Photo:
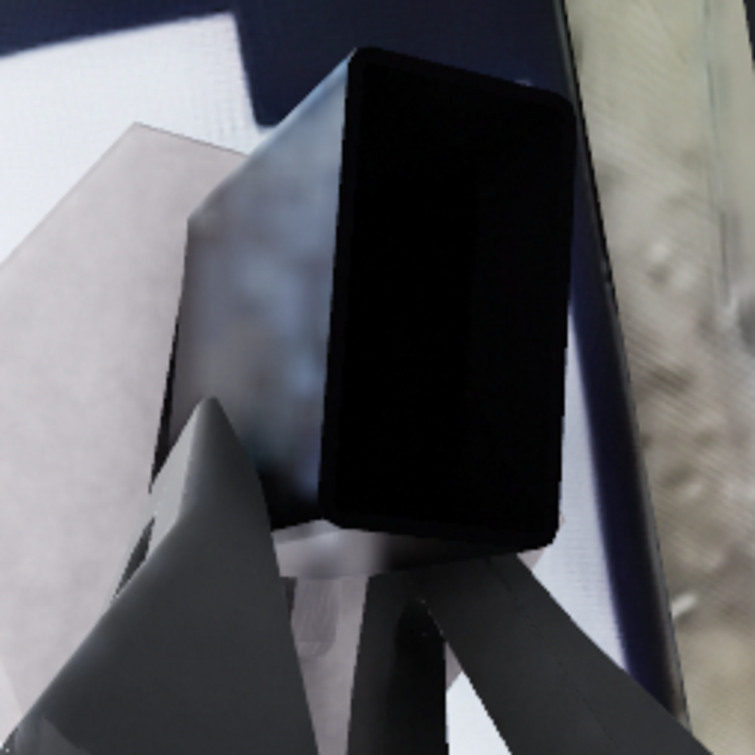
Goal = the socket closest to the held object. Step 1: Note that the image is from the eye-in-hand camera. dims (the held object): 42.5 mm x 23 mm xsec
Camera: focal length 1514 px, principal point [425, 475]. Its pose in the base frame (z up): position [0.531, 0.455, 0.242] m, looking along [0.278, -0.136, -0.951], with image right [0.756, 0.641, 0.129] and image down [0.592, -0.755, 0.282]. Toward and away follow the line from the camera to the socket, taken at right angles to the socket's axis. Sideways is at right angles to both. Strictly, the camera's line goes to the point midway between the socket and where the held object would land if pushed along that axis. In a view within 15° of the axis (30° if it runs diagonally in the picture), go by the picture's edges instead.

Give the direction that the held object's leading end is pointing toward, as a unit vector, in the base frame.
[0.00, -0.48, -0.88]
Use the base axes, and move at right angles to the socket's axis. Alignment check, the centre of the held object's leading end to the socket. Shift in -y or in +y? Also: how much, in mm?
-y, 5.4 mm
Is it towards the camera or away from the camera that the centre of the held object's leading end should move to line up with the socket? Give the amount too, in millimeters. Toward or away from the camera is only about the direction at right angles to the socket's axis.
Towards, 3.4 mm
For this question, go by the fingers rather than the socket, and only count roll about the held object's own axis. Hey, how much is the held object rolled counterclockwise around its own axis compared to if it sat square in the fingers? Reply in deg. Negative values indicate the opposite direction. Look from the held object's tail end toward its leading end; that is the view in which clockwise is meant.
11.2
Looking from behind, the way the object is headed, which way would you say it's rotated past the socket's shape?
Counterclockwise.
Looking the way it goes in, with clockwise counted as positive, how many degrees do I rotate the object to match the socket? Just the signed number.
+4.1
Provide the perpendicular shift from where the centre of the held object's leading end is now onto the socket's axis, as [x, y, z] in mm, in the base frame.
[3.9, -5.4, 3.0]
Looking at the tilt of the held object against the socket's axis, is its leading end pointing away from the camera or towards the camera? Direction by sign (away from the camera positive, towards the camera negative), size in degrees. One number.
0.0
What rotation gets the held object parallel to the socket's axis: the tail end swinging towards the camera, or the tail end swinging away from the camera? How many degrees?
0.0°
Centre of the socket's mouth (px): [259, 458]
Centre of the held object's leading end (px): [266, 395]
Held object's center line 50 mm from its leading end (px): [449, 301]
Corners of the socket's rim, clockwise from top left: [187, 253], [380, 303], [332, 660], [126, 629]
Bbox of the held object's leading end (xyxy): [155, 203, 367, 583]
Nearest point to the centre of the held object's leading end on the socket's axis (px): [264, 456]
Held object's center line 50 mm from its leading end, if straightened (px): [451, 303]
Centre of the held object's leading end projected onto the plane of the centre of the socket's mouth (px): [262, 397]
